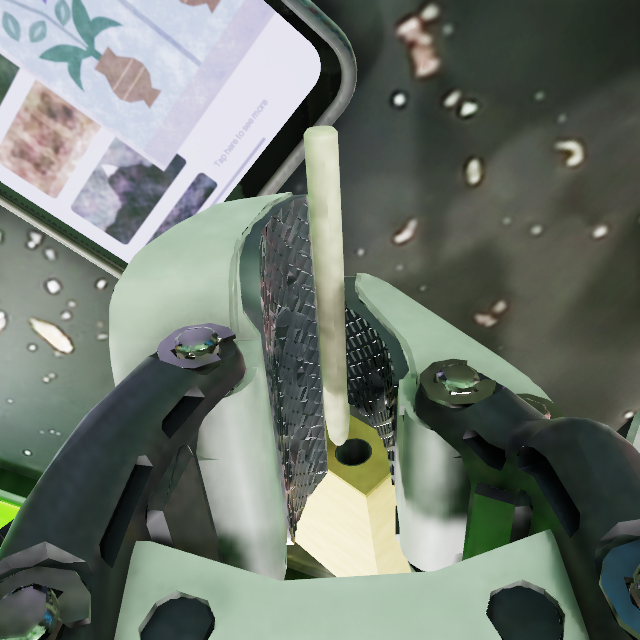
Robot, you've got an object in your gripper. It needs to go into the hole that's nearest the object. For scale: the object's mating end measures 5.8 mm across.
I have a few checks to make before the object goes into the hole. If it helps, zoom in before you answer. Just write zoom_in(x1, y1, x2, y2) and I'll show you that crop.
zoom_in(250, 330, 420, 500)
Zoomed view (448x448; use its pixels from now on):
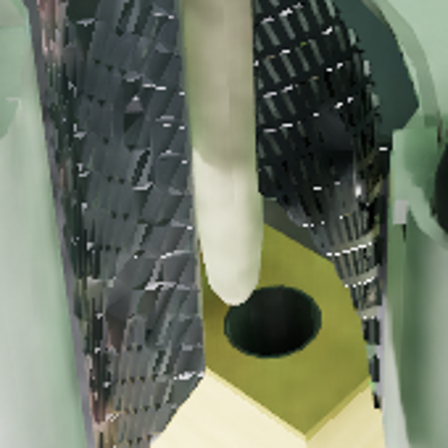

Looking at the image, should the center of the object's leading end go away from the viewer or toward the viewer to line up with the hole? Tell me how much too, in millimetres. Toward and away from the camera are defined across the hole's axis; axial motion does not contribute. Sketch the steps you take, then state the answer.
Leading end at [234, 296], hole at [272, 321]
Gap along the axis ≈ 1.9 mm
Pushed straight in, it lands at [237, 312]
Its miss has a component of 14.7 px away from the viewer
Scale that way ≈ 8.16 px/mm
Offset = 14.7 / 8.16 = 1.8 mm
=> 1.8 mm toward

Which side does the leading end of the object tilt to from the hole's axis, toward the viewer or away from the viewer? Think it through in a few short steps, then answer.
If it were straight, the object would be seen about 45° from end-on
It's seen about 48° from end-on
Its tail end leans 48 - 45 = 3° away from the viewer, so its leading end points toward the viewer
=> toward

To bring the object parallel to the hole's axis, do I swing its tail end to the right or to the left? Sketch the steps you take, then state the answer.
Leading end at [234, 296]
30 mm back along its center line: [216, 11]
If it were straight, that would be at [186, 23]
The difference has a component of 31.9 px to the right
At about 12.65 px/mm, that's 31.9 / 12.65 = 2.5 mm
Its tail end leans asin(2.5 / 30) = 5° that way, so its leading end points to the left
=> left

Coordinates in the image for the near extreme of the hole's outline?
[278, 355]

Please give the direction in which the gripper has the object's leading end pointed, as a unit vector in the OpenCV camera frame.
[0.06, 0.86, 0.51]

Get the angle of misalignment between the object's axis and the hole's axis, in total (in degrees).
5

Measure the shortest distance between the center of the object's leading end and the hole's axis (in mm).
3.4
